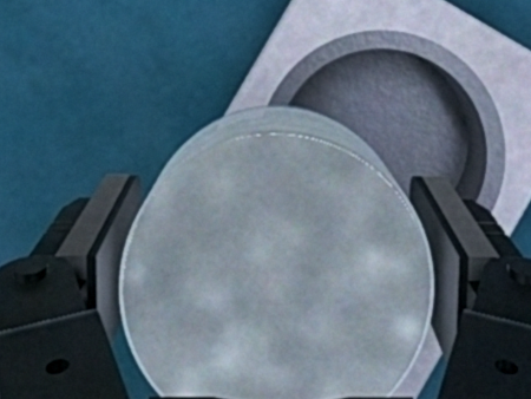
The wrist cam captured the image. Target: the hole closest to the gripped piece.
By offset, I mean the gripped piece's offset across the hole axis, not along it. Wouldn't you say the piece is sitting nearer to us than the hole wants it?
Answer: No
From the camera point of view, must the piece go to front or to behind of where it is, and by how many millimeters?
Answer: To front, 0.7 mm
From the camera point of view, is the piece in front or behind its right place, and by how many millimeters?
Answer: Behind, 0.7 mm
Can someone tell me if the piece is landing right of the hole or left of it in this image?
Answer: It's landing left of it.
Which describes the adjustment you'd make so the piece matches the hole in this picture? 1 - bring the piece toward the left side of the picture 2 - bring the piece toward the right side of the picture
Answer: 2
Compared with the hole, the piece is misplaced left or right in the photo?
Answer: Left
